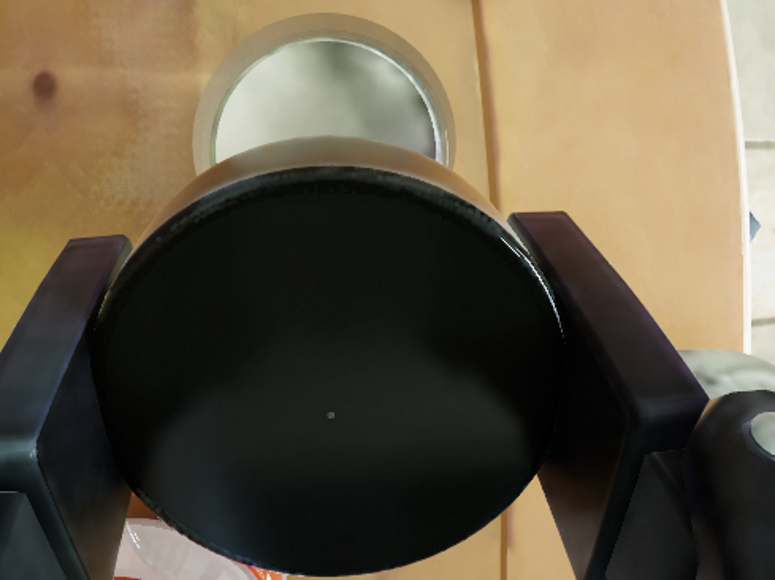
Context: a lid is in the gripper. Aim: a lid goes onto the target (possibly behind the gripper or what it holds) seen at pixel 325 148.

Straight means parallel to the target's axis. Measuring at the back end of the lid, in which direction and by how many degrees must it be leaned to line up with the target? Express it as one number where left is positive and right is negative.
+1.8°
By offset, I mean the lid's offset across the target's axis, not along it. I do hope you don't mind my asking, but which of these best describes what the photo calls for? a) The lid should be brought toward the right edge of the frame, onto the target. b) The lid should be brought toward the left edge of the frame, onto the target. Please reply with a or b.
b
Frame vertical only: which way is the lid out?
Toward the bottom
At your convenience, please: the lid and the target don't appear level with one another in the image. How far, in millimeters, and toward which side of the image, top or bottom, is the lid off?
Toward the bottom, 25 mm
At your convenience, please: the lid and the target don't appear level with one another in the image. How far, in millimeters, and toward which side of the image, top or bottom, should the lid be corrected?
Toward the top, 25 mm
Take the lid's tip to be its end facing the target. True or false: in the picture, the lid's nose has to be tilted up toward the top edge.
False
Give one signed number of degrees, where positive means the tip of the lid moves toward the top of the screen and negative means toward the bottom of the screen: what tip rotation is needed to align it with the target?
-18.7
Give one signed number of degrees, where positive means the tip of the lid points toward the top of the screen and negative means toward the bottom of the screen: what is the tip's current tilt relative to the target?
18.7
